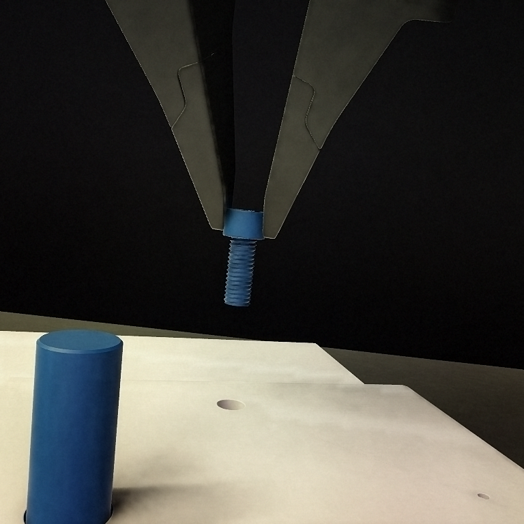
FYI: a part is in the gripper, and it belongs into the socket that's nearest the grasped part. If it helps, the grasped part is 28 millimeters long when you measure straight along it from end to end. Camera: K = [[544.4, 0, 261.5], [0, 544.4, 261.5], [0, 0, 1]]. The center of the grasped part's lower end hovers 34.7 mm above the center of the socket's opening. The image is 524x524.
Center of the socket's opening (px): x=230, y=404
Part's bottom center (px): x=236, y=303
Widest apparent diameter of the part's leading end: 27 px
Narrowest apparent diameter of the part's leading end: 5 px
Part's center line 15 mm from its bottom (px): x=241, y=254
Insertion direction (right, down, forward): [-0.10, 0.99, 0.10]
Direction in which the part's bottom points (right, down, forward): [-0.11, 0.99, 0.10]
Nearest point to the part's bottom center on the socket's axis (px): x=241, y=299
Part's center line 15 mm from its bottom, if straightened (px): x=241, y=254
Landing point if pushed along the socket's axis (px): x=226, y=413

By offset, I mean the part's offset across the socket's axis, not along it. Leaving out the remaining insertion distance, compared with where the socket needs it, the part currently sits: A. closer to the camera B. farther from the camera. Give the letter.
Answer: A

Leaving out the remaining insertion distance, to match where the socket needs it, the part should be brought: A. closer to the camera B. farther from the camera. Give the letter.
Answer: B

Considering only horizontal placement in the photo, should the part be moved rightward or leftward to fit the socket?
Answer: It should be moved rightward.

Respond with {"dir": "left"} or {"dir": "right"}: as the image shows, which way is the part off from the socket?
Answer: {"dir": "left"}
